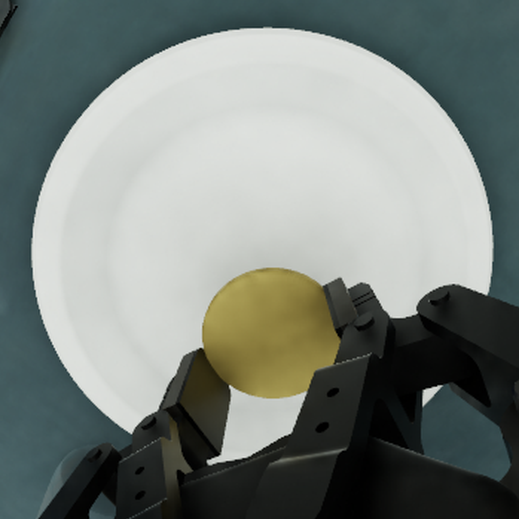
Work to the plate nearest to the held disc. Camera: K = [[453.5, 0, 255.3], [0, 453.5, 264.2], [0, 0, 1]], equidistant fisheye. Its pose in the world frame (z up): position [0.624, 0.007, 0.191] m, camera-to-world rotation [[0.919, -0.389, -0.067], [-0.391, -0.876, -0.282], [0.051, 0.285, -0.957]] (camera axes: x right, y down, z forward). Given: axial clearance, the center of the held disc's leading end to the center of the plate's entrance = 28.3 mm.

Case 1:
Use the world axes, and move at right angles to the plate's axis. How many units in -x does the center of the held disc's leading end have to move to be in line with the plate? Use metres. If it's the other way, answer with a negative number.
-0.0050
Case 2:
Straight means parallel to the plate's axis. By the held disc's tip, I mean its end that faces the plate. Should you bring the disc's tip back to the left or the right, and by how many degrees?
The left, 6°
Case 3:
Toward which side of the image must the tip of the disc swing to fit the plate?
Left
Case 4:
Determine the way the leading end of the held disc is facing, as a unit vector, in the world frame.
[0.10, -0.03, -1.00]
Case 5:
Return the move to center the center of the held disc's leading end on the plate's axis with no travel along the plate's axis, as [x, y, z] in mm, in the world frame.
[5.0, 6.8, 0.0]
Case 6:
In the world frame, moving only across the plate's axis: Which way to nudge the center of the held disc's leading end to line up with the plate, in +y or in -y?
+y
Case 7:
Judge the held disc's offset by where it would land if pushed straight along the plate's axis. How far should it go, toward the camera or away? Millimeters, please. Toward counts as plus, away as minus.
+7.6 mm
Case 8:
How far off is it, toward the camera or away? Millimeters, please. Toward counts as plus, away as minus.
-7.6 mm
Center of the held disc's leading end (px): [272, 332]
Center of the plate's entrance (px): [271, 284]
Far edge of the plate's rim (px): [308, 449]
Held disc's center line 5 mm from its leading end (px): [272, 339]
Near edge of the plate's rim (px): [221, 64]
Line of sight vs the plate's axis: 20 degrees
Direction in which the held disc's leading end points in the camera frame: [0.05, -0.30, 0.95]
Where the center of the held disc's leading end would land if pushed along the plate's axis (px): [266, 303]
